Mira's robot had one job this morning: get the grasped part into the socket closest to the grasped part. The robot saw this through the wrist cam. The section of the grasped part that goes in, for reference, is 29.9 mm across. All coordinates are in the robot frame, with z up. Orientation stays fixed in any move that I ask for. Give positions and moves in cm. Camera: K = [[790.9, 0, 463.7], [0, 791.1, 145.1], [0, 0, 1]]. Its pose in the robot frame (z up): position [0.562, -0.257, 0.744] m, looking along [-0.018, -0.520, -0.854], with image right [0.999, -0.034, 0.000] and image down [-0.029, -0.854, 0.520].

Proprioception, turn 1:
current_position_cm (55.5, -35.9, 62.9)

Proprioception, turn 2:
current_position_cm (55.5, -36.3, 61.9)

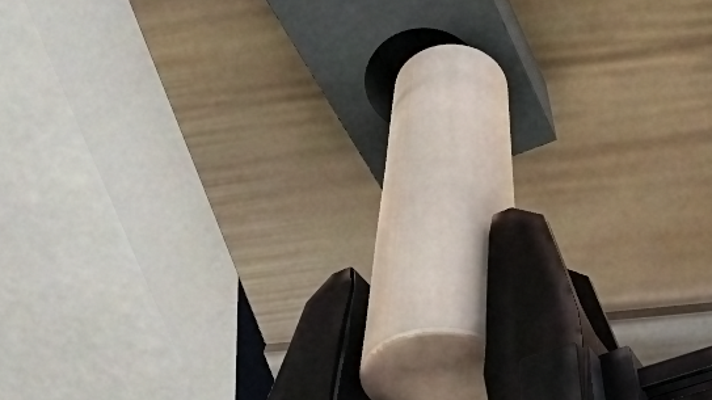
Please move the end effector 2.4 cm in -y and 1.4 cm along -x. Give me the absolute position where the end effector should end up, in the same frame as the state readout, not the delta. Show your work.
Now at (55.5, -36.3, 61.9)
Move by (-1.4, -2.4, 0.0)
x: 55.5 - 1.4 = 54.1
y: -36.3 - 2.4 = -38.7
z: 61.9 + 0.0 = 61.9
So: (54.1, -38.7, 61.9)
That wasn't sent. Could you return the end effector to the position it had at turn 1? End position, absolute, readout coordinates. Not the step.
(55.5, -35.9, 62.9)
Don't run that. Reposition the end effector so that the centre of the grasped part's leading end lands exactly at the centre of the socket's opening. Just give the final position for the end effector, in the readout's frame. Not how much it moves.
(54.8, -36.2, 61.6)
